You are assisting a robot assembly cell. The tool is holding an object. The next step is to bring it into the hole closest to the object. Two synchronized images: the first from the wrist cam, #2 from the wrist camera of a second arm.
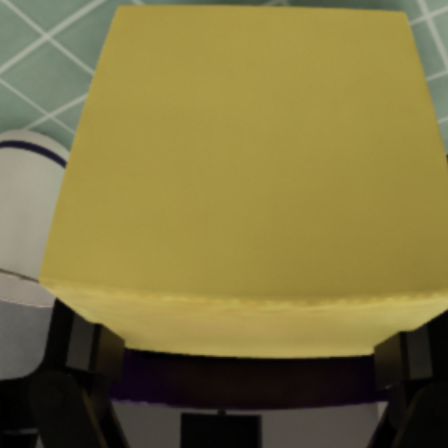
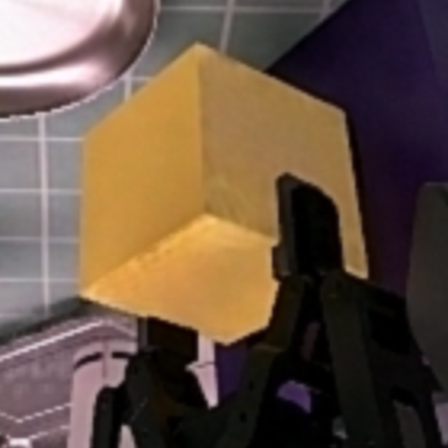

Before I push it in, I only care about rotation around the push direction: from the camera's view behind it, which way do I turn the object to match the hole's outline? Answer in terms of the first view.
Counterclockwise
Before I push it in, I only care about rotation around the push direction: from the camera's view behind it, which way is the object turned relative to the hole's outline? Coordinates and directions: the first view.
Clockwise
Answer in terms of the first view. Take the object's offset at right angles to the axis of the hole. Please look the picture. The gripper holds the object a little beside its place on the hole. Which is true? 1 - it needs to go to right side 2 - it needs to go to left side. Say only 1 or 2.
2
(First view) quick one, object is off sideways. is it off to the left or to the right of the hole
to the right
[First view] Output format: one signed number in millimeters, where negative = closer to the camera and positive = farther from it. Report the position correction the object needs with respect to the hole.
0.9
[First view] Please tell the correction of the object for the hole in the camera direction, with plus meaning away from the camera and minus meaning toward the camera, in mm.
+0.9 mm
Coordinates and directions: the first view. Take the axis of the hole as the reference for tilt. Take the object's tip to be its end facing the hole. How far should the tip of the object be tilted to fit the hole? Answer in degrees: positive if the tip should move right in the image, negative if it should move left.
+4°
